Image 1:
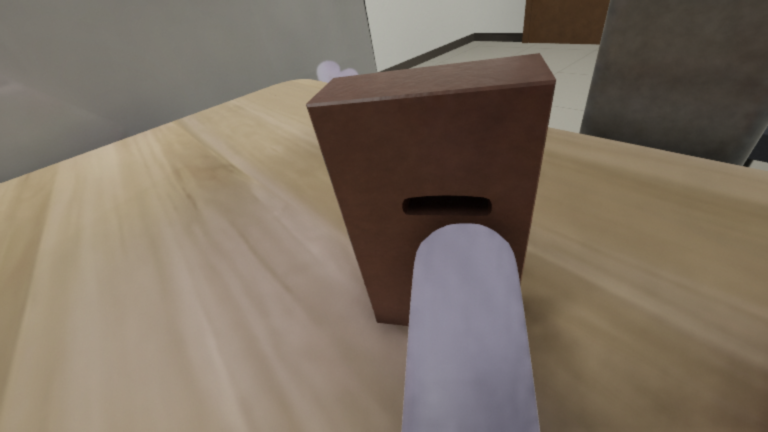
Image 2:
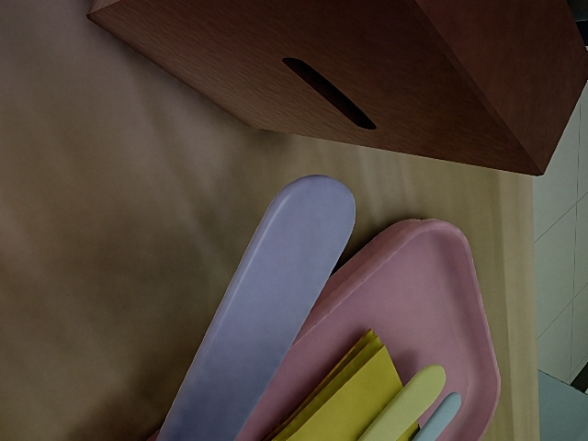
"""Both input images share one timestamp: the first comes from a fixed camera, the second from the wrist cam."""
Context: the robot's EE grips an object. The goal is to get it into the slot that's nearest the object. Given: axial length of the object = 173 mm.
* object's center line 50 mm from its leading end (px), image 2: (202, 424)
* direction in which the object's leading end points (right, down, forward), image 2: [0.49, -0.87, -0.02]
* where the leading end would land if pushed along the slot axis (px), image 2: (371, 114)
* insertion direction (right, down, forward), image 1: [0.21, -0.64, 0.74]
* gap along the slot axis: 13 mm
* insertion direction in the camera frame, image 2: [0.44, -0.90, 0.05]
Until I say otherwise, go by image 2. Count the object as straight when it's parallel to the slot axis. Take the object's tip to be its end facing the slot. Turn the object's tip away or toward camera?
away
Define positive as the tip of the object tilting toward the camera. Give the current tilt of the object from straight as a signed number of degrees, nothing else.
4
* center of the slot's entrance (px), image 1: (445, 205)
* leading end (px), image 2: (338, 181)
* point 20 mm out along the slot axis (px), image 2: (285, 196)
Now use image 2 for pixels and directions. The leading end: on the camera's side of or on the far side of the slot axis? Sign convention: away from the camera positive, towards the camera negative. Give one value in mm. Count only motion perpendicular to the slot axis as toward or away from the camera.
0
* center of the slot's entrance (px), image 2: (334, 96)
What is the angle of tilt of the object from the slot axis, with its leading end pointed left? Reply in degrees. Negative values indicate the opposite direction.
-3
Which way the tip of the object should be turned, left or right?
It should be turned to the left.
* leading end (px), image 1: (465, 225)
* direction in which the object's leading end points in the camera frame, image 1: [0.19, -0.71, 0.68]
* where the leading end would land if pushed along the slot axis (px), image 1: (466, 190)
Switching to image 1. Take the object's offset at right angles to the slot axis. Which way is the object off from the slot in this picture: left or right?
right
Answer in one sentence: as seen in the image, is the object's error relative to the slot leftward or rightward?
Its error is rightward.
